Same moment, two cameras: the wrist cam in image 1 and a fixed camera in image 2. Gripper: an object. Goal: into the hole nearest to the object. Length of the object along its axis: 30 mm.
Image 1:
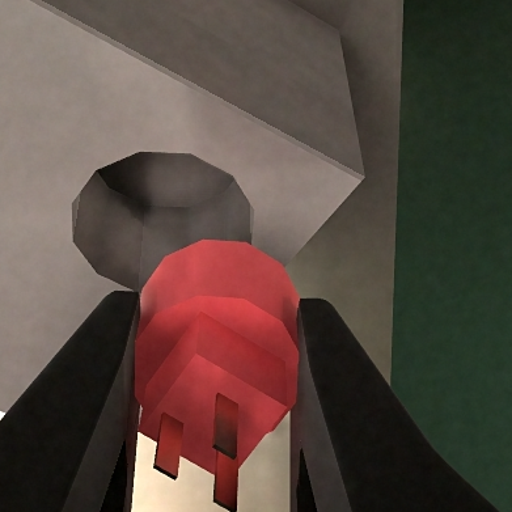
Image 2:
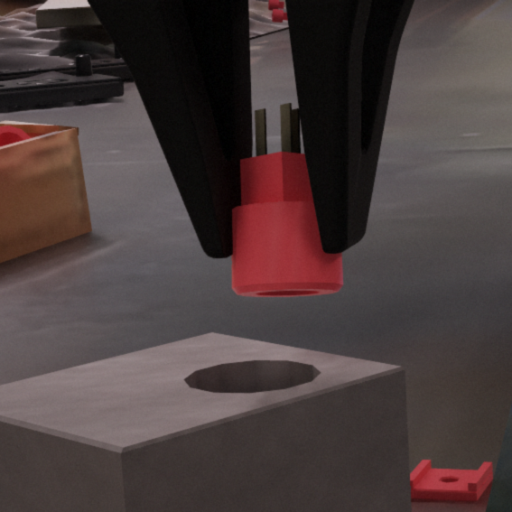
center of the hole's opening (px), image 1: [162, 226]
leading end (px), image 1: [220, 308]
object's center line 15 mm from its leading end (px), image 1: [215, 381]
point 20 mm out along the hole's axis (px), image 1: [155, 347]
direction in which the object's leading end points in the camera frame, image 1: [0.02, -0.33, 0.95]
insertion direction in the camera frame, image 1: [-0.01, -0.56, 0.83]
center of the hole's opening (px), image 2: [252, 376]
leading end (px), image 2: [287, 293]
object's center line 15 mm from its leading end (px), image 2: [284, 198]
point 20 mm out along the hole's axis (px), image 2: [244, 253]
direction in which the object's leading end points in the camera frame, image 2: [0.03, 1.00, -0.08]
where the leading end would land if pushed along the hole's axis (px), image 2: [292, 376]
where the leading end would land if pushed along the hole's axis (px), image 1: [220, 229]
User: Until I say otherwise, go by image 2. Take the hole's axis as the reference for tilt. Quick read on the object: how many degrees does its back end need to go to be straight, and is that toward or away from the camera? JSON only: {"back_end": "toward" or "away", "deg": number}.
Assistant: {"back_end": "toward", "deg": 15}
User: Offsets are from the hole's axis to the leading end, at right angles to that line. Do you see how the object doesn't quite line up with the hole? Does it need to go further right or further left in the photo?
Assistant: It needs to go further left.
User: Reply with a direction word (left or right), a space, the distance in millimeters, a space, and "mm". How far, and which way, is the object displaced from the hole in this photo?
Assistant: right 6.4 mm
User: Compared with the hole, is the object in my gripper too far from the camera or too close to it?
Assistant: It's too close to the camera.
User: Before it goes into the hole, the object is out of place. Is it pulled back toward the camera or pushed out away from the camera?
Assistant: Pulled back
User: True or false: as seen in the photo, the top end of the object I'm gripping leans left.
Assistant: False
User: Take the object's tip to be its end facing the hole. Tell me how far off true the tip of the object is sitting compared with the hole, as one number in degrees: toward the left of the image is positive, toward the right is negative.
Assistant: 2°
